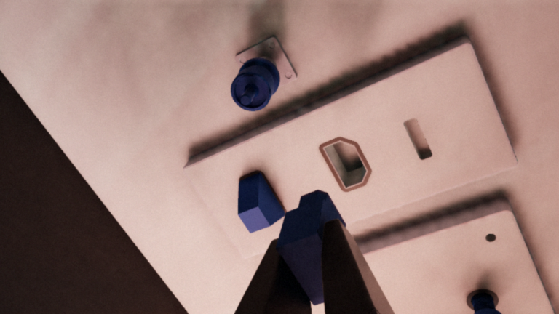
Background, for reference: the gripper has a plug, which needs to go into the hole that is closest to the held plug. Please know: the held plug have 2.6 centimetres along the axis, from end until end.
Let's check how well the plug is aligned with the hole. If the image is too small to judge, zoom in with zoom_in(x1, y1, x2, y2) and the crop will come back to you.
zoom_in(250, 64, 500, 314)
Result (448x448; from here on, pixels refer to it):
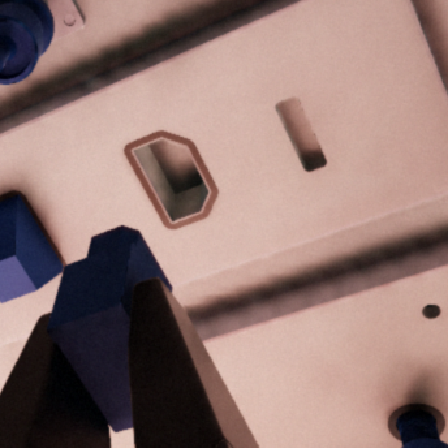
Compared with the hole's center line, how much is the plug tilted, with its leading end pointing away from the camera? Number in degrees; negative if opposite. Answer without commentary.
-0.9
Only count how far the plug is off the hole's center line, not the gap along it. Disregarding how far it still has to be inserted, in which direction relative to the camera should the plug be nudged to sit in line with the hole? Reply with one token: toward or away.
away
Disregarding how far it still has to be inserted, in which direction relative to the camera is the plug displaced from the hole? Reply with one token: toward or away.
toward
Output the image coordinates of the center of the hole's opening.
(175, 178)
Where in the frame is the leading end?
(135, 266)
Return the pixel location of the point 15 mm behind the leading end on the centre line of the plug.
(125, 322)
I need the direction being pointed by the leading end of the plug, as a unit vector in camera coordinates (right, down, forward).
[0.18, -0.48, 0.86]
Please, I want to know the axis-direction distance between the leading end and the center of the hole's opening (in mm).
38.8
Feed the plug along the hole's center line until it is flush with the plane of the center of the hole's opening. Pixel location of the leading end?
(151, 161)
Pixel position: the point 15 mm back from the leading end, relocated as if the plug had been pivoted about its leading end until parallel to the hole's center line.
(126, 321)
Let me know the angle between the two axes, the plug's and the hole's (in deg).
1.0
